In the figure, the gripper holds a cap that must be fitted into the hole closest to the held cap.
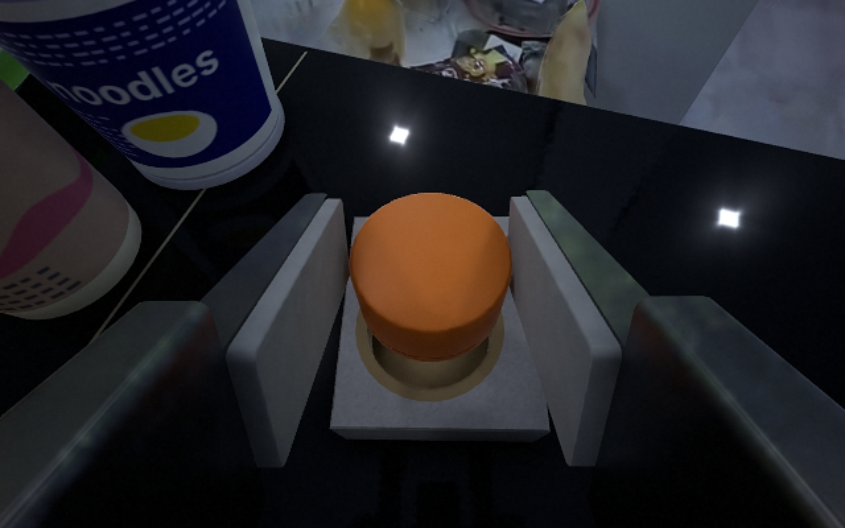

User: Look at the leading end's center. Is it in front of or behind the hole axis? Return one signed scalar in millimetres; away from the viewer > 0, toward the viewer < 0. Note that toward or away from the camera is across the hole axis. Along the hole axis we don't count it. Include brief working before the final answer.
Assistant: Leading end at (430, 293), hole at (429, 325)
Gap along the axis ≈ 31.4 mm
Pushed straight in, it lands at (432, 337)
Its miss has a component of 12.4 px toward the viewer
Scale that way ≈ 3.22 px/mm
Offset = 12.4 / 3.22 = 3.9 mm
Final answer: -3.9
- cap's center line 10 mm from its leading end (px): (430, 272)
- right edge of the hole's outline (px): (492, 322)
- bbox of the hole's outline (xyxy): [366, 270, 491, 388]
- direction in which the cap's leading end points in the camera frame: [0.02, 0.48, 0.87]
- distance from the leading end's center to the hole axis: 3.9 mm
